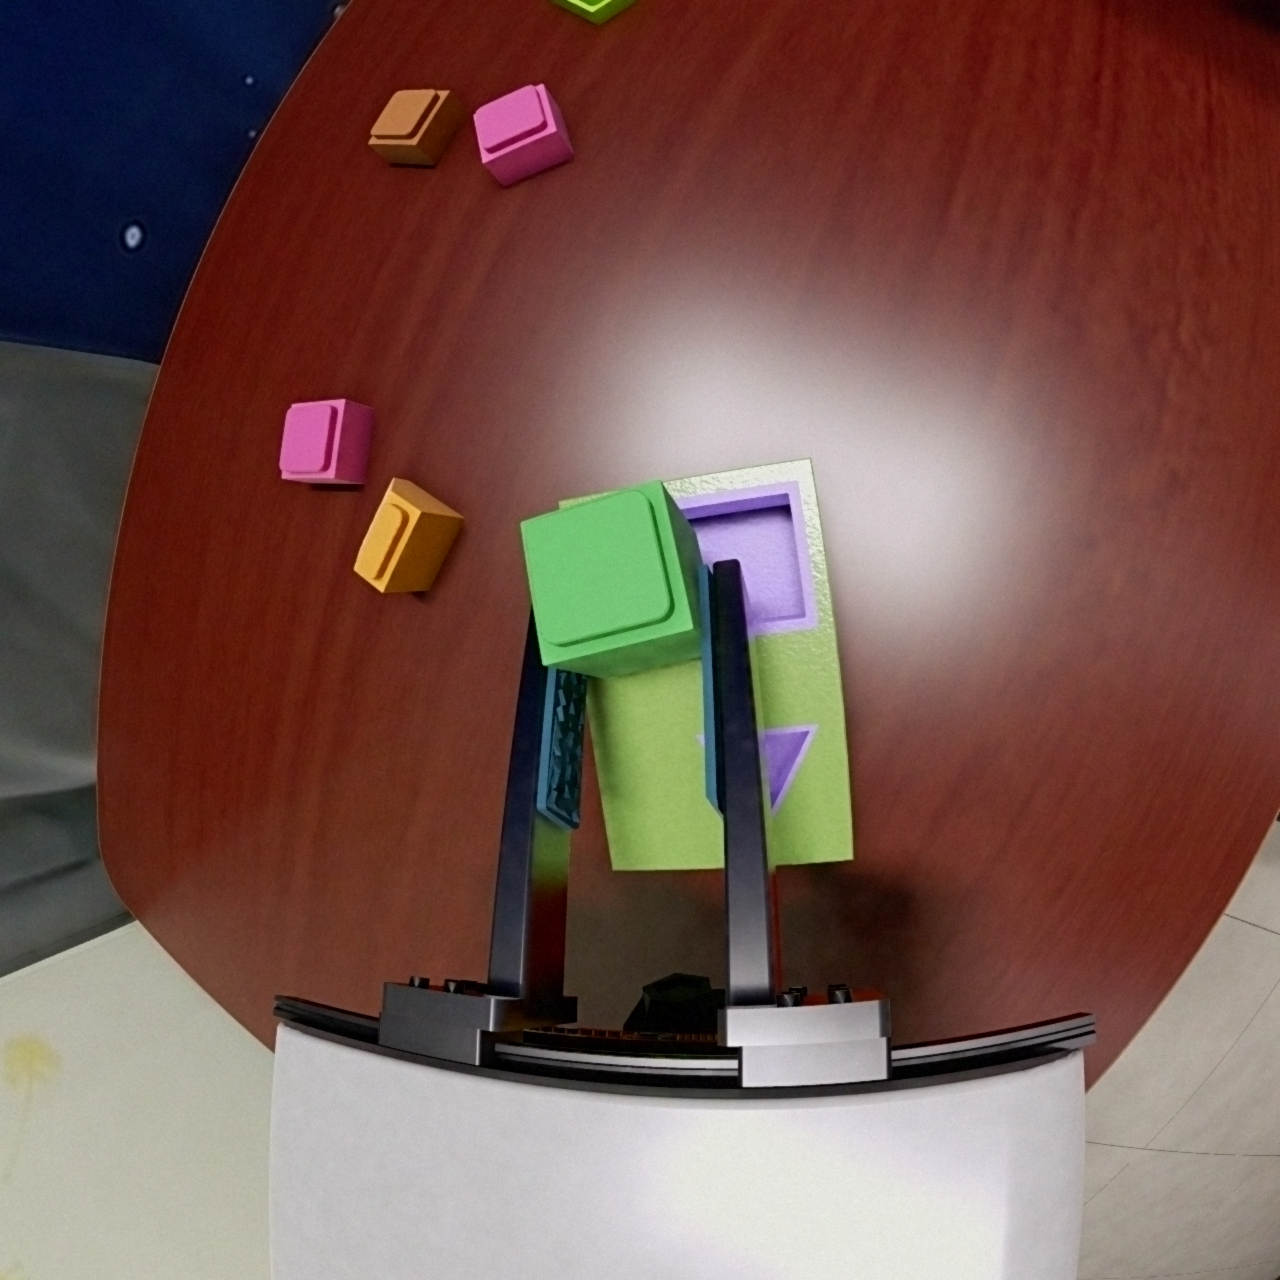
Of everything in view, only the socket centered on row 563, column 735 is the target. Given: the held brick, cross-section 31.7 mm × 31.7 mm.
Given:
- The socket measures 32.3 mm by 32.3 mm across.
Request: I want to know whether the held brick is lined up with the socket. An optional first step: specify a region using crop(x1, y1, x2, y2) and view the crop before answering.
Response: crop(480, 350, 970, 840)
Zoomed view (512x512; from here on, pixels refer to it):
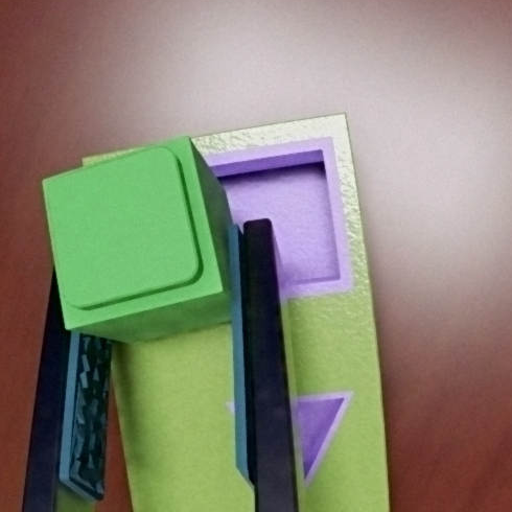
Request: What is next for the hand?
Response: Swing the held brick's rear end 12° down in the image, pivoting on its leading end. Roll it 7° clockwise, as seen from its rear end. Move the held brick 21.4 mm right and 11.0 mm up in the image. Then slide it straight in.
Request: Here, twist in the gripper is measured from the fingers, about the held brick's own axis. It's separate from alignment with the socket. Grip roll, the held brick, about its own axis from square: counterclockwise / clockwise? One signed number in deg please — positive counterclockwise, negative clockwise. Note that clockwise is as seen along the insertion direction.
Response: 6
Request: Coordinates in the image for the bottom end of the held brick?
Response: (177, 266)
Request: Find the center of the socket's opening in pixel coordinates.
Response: (267, 222)
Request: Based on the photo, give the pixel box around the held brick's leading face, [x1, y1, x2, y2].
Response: [107, 190, 254, 343]
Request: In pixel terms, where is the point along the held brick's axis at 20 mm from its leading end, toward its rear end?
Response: (154, 250)
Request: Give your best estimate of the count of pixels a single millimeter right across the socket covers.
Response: 4.0
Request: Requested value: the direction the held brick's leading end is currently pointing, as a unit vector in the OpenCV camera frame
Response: [0.27, 0.12, 0.95]
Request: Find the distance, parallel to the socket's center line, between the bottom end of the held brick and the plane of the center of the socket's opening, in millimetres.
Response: Can't tell exactly when looking along the axis: probably 0 to 8 mm. A side view would help.
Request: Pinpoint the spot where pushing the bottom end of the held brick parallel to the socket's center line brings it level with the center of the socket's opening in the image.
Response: (183, 265)
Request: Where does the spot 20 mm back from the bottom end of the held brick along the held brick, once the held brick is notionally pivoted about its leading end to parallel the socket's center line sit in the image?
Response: (154, 270)
